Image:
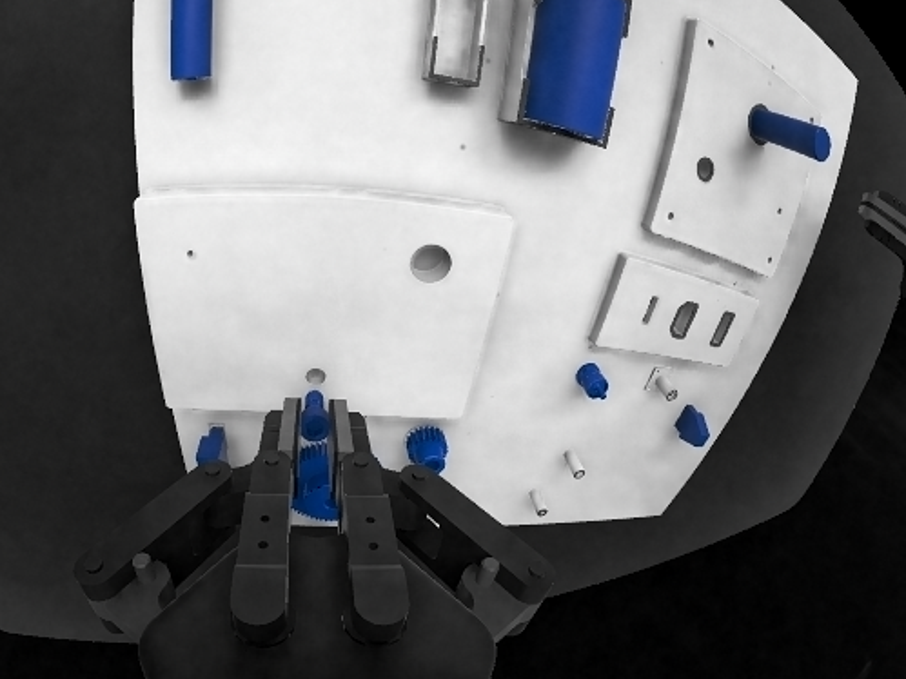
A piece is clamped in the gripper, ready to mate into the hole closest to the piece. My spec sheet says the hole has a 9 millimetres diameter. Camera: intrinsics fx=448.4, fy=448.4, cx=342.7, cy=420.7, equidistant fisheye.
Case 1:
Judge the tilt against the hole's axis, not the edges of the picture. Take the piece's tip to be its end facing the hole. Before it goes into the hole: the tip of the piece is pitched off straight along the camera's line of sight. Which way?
Away from the lens
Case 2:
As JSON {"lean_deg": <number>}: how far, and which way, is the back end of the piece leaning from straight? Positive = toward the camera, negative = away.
{"lean_deg": 13}
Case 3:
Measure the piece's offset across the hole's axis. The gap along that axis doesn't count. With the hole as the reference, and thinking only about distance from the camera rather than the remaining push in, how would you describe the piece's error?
Further from the camera than the target
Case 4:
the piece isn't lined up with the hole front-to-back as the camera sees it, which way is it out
back, away from the camera
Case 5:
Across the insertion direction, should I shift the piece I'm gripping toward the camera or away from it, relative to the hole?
I should shift it toward the camera.
